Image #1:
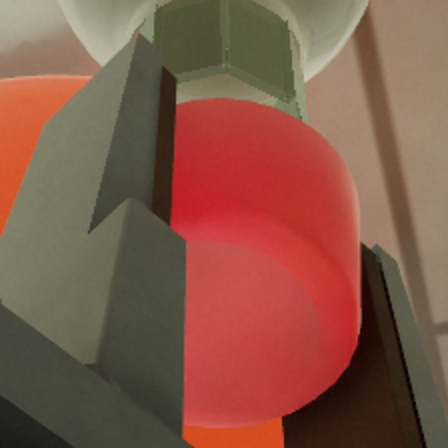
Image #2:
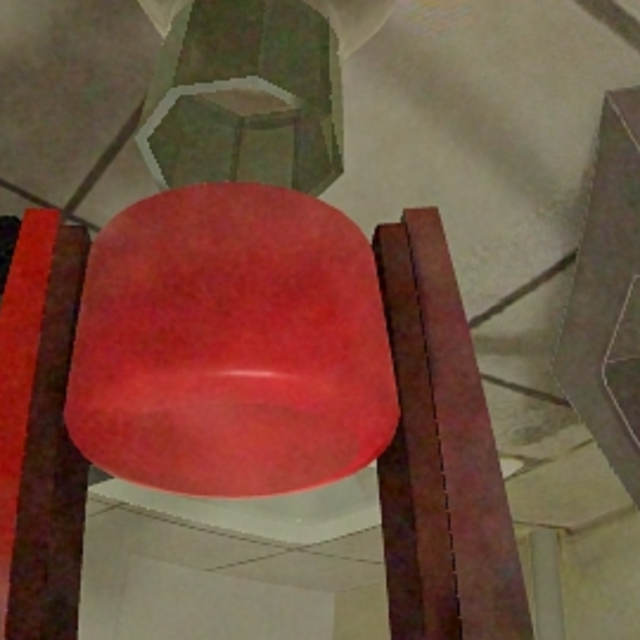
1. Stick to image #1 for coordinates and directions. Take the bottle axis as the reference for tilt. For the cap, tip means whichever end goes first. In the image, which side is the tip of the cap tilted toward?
Right
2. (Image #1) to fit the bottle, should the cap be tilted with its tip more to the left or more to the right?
left
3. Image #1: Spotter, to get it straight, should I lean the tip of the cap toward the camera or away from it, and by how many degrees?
Toward the camera, 3°
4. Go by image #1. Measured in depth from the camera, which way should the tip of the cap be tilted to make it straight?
Toward the camera
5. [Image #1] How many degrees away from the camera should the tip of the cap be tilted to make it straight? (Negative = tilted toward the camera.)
-3°
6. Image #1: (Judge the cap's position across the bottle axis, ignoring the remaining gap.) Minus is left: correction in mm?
-1.7 mm
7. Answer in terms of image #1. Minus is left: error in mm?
1.7 mm
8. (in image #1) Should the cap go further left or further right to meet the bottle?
left
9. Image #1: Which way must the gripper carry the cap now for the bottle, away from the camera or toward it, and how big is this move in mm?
Away from the camera, 2.3 mm.
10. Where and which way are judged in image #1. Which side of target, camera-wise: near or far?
Near.
